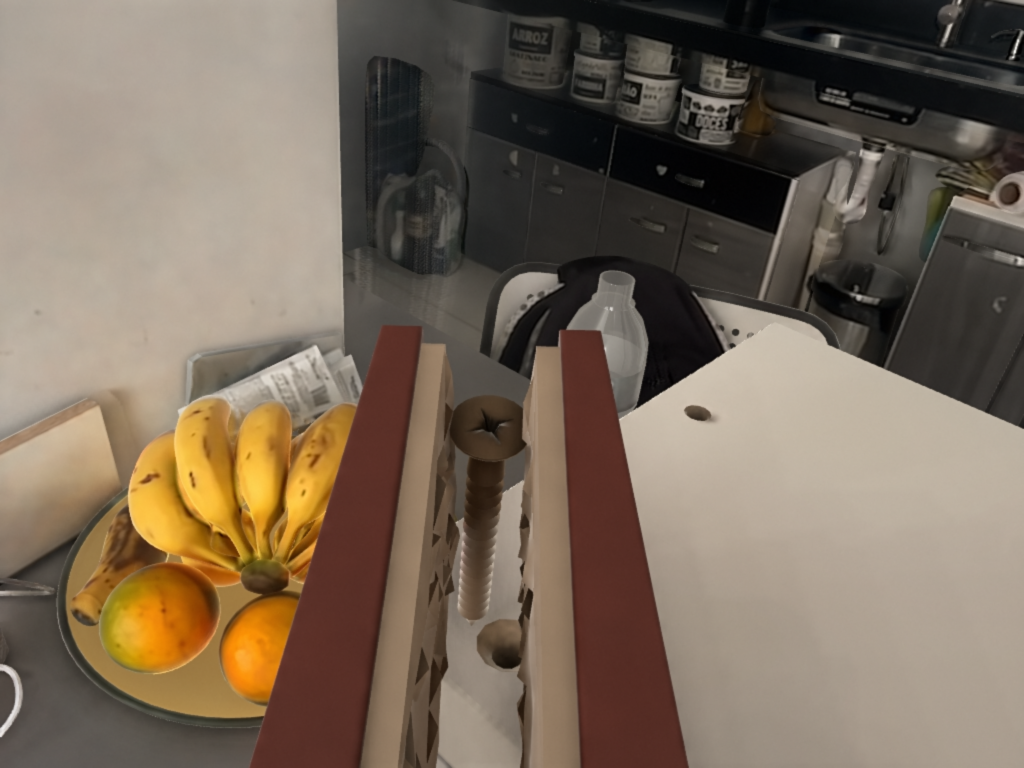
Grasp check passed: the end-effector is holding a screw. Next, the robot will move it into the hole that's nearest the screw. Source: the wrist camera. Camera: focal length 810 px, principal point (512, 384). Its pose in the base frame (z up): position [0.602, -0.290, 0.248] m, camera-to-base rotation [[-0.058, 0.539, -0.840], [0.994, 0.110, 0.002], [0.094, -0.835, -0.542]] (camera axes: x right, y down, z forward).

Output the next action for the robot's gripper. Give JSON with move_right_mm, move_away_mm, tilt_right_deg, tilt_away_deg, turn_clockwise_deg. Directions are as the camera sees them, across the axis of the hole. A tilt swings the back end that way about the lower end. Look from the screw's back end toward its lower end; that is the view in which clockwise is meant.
{"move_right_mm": 4.7, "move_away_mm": -1.4, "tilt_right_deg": 0, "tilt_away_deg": 13, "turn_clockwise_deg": 0}
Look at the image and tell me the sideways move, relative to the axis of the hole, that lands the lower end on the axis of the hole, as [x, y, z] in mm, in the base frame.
[1.5, 4.6, 0.0]
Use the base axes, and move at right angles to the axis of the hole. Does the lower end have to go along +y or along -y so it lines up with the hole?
+y
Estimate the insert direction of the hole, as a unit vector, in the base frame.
[0.00, 0.00, -1.00]
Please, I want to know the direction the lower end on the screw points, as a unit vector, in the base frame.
[-0.22, 0.00, -0.97]
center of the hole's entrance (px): (508, 644)
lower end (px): (471, 626)
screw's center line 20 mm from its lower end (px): (480, 532)
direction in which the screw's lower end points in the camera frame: [-0.08, 0.69, 0.72]
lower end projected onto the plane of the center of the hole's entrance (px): (470, 630)
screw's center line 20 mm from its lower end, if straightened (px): (483, 498)
